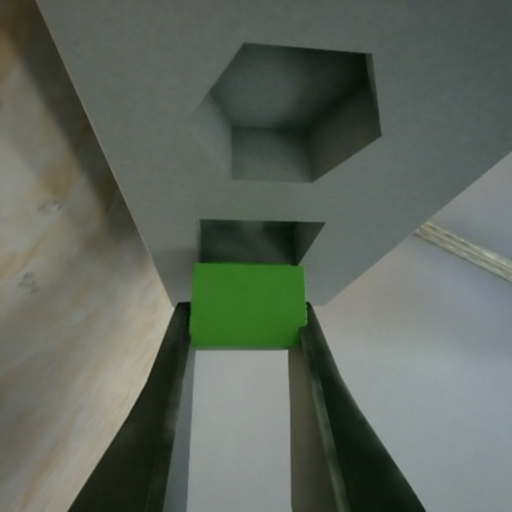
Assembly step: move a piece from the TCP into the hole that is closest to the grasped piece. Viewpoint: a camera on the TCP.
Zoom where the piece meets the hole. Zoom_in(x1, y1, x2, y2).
zoom_in(150, 150, 390, 390)
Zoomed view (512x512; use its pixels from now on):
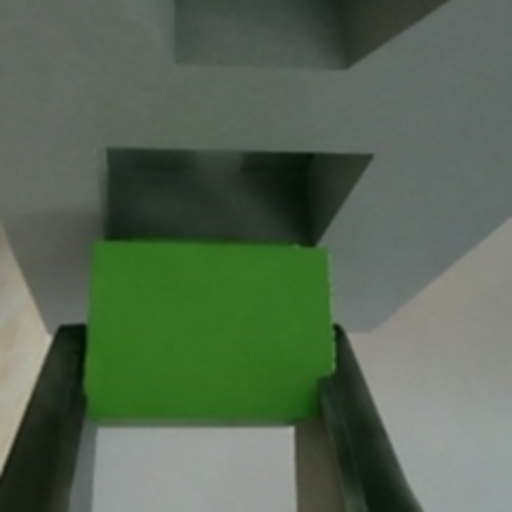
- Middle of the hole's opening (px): [222, 208]
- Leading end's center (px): [202, 263]
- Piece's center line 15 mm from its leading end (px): [201, 361]
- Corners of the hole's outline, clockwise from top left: [94, 147], [376, 153], [312, 251], [105, 250]
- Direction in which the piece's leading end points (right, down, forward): [0.00, -0.95, 0.30]
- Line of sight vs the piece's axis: 75°
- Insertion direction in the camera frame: [-0.04, -0.92, 0.38]
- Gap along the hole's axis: 0.34 cm
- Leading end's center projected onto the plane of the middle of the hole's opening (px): [201, 242]
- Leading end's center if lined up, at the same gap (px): [223, 231]
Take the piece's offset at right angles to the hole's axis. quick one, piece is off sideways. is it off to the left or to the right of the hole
to the left
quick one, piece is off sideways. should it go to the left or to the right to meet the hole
to the right
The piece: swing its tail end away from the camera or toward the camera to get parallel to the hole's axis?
Toward
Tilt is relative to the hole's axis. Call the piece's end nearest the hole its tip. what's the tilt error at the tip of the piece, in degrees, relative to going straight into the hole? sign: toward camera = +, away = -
+5°
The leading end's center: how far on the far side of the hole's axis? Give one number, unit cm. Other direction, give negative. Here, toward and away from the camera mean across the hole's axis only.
+1.28
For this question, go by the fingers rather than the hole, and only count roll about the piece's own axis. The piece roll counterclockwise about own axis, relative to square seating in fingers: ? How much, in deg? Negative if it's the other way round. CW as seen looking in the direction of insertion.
-1
